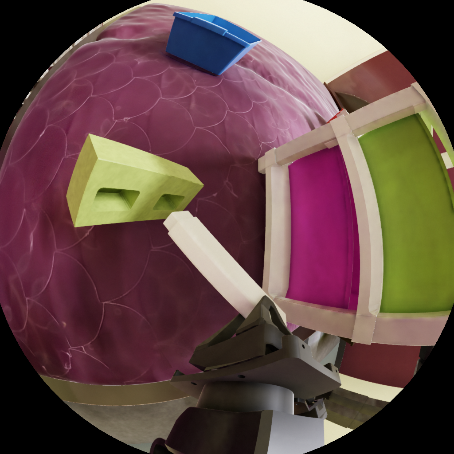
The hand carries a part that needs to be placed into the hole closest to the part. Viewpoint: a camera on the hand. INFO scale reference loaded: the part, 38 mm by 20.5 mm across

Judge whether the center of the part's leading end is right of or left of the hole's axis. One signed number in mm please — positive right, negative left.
-3.4

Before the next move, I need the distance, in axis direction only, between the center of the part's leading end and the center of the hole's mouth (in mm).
18.0 mm

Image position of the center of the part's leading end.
[176, 216]

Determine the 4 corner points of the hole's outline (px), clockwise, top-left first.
[163, 193], [185, 196], [174, 210], [151, 210]

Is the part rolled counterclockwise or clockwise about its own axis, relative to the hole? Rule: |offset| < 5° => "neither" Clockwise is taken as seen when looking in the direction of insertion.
neither

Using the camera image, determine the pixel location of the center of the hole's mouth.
[169, 202]

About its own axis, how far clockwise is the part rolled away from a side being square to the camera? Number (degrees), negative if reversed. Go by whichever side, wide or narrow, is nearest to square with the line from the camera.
-27

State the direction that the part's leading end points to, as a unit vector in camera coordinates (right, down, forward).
[-0.67, -0.74, 0.07]

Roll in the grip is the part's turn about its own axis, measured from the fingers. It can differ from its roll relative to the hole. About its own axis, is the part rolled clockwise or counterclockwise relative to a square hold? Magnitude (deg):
Clockwise, 3°

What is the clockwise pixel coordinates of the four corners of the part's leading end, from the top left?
[172, 211], [188, 210], [179, 220], [162, 223]

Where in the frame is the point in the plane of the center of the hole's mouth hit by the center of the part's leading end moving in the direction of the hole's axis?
[166, 204]

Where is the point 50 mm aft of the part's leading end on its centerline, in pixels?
[208, 254]

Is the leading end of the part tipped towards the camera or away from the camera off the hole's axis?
Towards

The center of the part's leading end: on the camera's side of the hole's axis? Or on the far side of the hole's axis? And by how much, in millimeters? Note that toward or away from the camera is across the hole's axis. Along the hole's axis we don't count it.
Can't tell exactly from this view: somewhere between 3.0 mm to the camera's side and 7.0 mm to the far side. I'd look again from closer, or from another side.

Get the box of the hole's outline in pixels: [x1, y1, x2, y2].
[151, 193, 185, 210]
